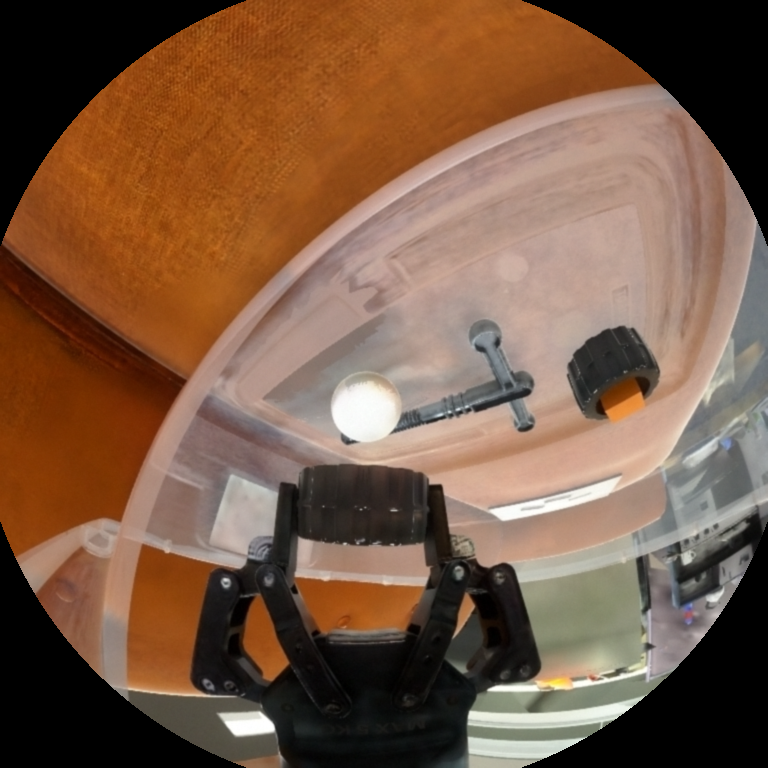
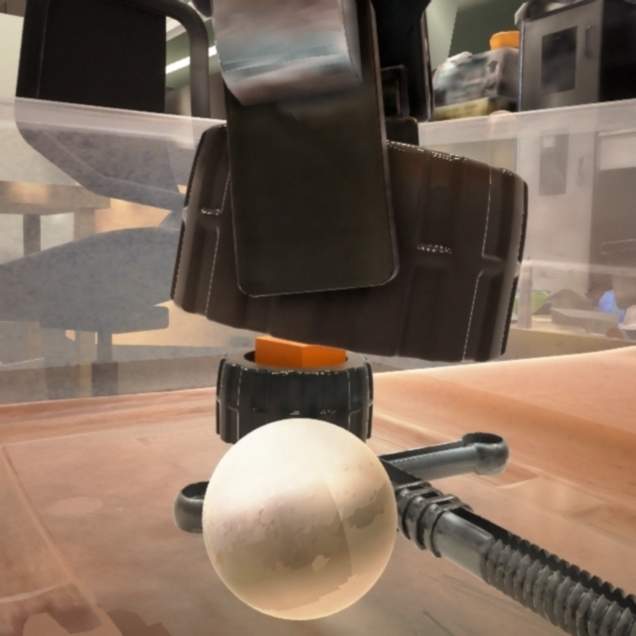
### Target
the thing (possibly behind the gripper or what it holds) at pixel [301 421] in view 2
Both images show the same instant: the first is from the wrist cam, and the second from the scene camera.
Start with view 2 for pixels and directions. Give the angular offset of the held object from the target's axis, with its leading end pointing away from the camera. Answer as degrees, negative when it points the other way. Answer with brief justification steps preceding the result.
If it were straight, the held object would be seen about 85° from end-on
It's seen about 83° from end-on
Its tail end leans 85 - 83 = 2° toward the camera, so its leading end points away from the camera
Final answer: +2
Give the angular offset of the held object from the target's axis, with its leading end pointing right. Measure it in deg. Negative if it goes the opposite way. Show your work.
Leading end at [336, 326]
10 mm back along its center line: [345, 273]
If it were straight, that would be at [337, 272]
The difference has a component of 7.9 px right
At about 5.46 px/mm, that's 7.9 / 5.46 = 1.4 mm
Its tail end leans asin(1.4 / 10) = 8° that way, so its leading end points left
Final answer: -8
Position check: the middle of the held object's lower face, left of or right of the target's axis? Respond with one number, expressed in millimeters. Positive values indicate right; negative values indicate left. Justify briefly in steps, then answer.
Leading end at [336, 326], target at [301, 421]
Gap along the axis ≈ 18.1 mm
Pushed straight on, it lands at [334, 423]
Its miss has a component of 32.5 px right
Scale that way ≈ 5.35 px/mm
Offset = 32.5 / 5.35 = 6.1 mm
Final answer: +6.1
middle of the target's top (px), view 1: [365, 437]
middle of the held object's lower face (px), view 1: [364, 476]
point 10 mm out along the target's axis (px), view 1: [364, 456]
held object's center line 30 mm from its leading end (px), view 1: [361, 539]
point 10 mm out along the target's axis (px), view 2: [302, 369]
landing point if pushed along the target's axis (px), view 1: [365, 443]
